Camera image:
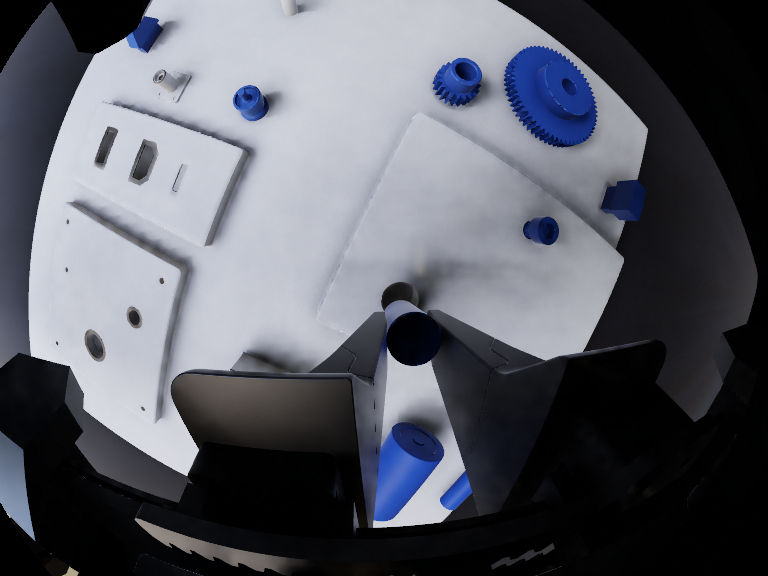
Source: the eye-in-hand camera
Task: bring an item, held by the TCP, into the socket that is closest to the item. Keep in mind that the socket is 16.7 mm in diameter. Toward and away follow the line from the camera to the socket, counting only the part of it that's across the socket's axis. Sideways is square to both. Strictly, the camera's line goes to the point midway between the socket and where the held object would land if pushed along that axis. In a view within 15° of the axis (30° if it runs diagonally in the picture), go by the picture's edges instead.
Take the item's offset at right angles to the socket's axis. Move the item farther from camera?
No

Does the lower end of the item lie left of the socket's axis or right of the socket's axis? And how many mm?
3.6 mm left

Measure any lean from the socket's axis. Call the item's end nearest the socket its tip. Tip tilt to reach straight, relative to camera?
11.1° toward the camera.

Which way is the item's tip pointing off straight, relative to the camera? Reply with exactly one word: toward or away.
away

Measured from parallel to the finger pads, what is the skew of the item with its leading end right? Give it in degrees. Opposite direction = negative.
1.0
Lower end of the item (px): (400, 318)
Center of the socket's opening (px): (400, 300)
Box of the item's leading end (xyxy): [382, 300, 418, 335]
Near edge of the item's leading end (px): (391, 302)
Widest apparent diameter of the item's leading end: 36 px
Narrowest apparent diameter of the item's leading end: 35 px
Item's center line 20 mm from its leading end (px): (404, 324)
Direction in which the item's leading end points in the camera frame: [-0.02, -0.03, 1.00]
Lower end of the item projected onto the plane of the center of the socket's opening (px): (400, 316)
